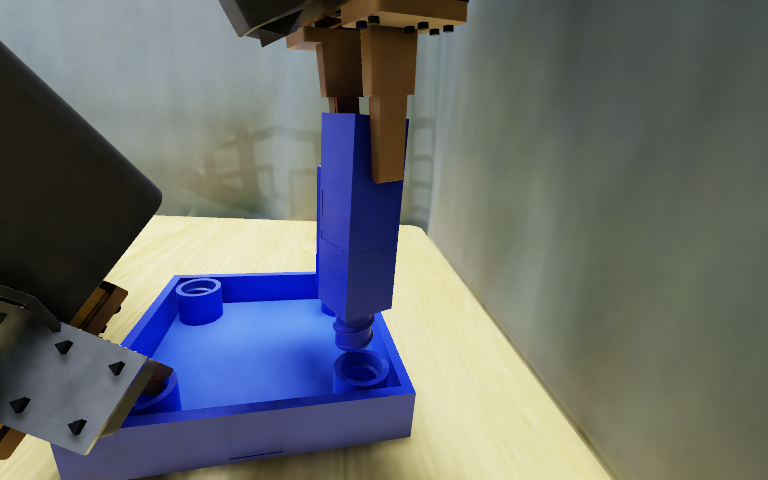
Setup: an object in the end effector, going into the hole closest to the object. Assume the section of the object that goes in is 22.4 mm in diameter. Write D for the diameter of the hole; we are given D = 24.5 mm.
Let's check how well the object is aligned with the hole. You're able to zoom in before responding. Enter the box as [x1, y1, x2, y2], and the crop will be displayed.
[230, 220, 490, 480]
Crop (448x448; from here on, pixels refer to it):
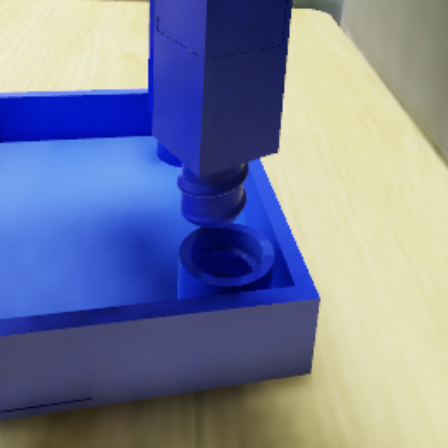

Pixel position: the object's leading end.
(210, 210)

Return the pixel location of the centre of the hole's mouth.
(227, 252)

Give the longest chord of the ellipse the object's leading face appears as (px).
60 px

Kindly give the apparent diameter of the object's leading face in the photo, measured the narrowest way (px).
36 px

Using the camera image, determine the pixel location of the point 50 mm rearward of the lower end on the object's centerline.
(218, 71)

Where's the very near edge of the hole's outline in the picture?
(226, 278)

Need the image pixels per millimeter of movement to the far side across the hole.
2.0

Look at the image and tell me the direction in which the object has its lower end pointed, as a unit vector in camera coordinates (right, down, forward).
[-0.08, 0.95, 0.31]

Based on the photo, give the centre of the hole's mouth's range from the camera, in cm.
21.1 cm

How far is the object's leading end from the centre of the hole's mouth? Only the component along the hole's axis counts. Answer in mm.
11.8 mm

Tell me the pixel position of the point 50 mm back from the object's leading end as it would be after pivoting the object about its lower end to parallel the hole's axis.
(217, 71)

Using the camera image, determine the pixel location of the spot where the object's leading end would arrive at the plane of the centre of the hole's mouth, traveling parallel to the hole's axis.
(209, 240)

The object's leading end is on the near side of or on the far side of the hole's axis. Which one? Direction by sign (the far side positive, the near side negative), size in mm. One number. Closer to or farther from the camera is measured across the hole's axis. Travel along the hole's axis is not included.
+5.8
